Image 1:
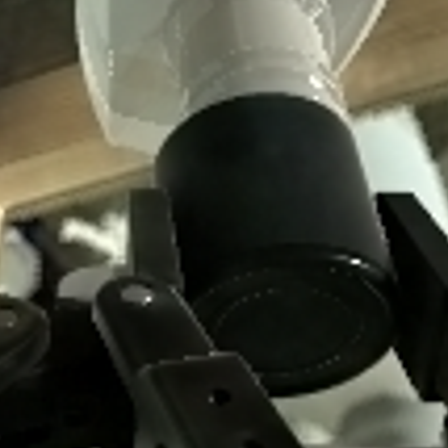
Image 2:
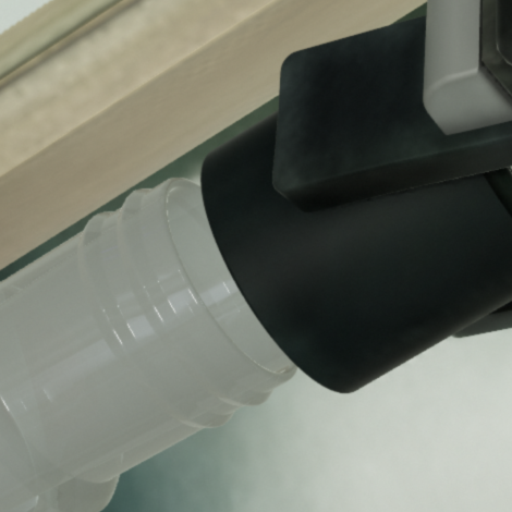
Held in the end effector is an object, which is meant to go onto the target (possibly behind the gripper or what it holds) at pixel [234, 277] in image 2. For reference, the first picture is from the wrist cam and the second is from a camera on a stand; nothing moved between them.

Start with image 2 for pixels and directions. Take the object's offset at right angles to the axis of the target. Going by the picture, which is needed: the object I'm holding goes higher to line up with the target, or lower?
higher
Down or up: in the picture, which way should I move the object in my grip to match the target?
up
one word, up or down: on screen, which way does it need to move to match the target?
up
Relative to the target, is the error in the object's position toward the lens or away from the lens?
Away from the lens
